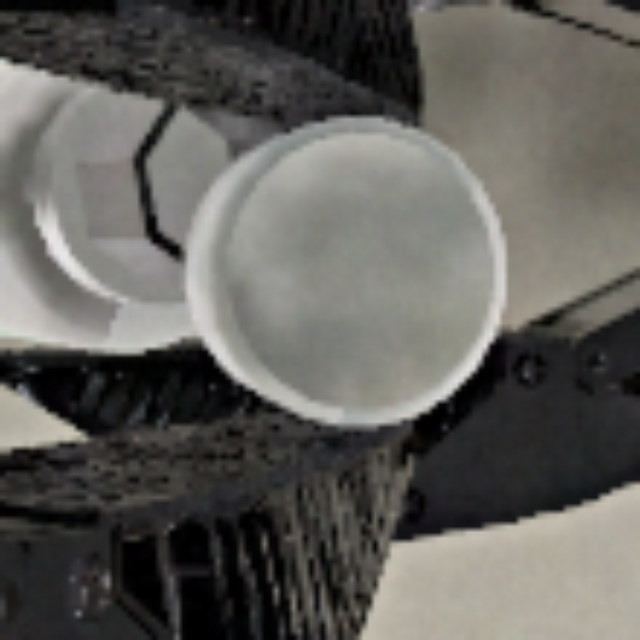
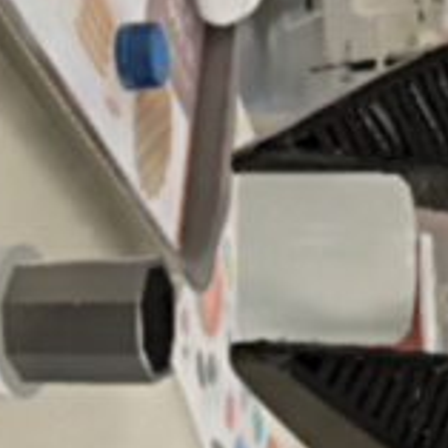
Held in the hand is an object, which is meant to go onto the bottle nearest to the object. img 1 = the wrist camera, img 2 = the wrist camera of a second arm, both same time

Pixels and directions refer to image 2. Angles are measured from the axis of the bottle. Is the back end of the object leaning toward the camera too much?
No
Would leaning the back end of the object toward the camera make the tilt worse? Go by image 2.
No
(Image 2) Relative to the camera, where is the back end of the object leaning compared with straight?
Away from the camera
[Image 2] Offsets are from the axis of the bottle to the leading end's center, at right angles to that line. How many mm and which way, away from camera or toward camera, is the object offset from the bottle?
3.3 mm toward the camera.
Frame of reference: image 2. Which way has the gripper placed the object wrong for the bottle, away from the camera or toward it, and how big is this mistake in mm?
Toward the camera, 3.3 mm.
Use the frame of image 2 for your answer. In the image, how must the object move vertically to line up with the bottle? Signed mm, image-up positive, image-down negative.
-9.6 mm
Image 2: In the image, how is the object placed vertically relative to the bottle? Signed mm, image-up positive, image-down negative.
+9.6 mm
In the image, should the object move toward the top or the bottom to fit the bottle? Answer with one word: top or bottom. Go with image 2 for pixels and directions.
bottom
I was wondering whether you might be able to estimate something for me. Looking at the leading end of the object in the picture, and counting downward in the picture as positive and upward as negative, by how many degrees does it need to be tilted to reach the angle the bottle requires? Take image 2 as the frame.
+2°
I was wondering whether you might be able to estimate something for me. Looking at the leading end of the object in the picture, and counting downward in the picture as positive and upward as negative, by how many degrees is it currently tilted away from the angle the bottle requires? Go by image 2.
-2°
